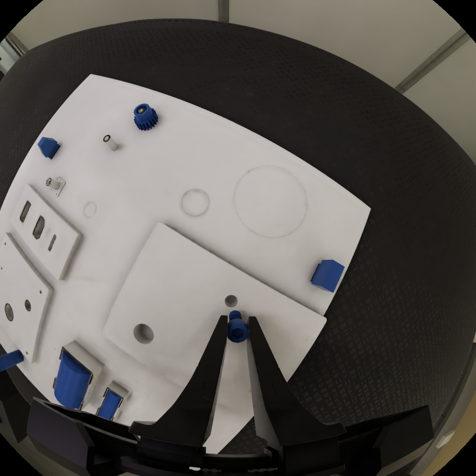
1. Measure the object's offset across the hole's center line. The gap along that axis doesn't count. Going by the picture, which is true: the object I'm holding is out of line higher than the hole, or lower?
lower
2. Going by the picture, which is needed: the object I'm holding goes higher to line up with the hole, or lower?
higher
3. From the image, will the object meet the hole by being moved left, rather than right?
Yes
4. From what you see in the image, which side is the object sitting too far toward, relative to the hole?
The right
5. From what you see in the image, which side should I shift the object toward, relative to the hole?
The left
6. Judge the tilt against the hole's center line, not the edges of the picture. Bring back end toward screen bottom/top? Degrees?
Toward screen top, 8°
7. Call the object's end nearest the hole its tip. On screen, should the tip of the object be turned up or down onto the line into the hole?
down
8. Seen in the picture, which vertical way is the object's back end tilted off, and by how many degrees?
Down, 8°
